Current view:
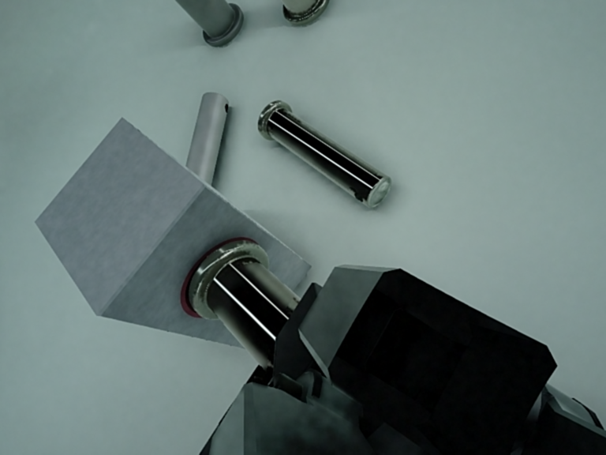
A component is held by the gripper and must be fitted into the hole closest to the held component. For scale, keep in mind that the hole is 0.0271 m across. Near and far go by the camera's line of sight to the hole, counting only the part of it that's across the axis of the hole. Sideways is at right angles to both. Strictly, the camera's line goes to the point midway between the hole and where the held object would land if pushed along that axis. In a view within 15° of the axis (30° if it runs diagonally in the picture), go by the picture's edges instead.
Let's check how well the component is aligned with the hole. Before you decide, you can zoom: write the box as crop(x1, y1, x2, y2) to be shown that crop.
crop(170, 190, 350, 370)
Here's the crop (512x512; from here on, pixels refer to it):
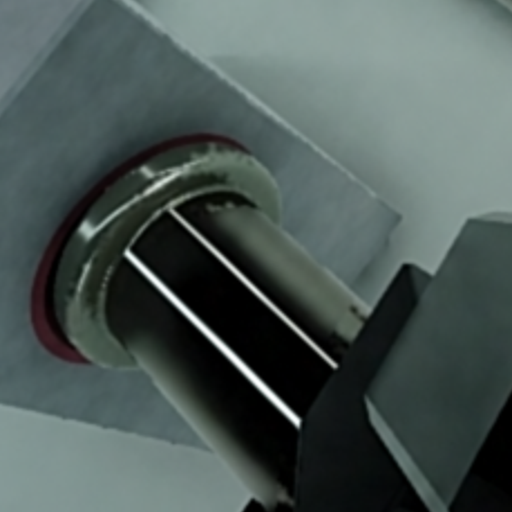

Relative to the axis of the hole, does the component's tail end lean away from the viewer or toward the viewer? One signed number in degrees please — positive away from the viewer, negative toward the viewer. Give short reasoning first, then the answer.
If it were straight, the component would be seen about 54° from end-on
It's seen about 51° from end-on
Its tail end leans 54 - 51 = 3° toward the viewer, so its leading end points away from the viewer
So: -3

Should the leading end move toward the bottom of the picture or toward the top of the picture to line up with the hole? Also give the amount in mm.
1.1 mm down

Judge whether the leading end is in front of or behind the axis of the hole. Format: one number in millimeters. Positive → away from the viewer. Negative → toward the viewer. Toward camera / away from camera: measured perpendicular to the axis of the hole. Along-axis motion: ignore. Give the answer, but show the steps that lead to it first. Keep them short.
Leading end at [163, 246], hole at [154, 251]
Gap along the axis ≈ 3.3 mm
Pushed straight in, it lands at [145, 229]
Its miss has a component of 22.2 px toward the viewer
Scale that way ≈ 5.46 px/mm
Offset = 22.2 / 5.46 = 4.1 mm
So: -4.1
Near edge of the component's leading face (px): [103, 186]
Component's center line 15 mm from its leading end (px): [246, 331]
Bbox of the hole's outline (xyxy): [44, 147, 250, 352]
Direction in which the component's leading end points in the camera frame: [-0.66, -0.49, 0.58]
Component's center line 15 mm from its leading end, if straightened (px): [250, 333]
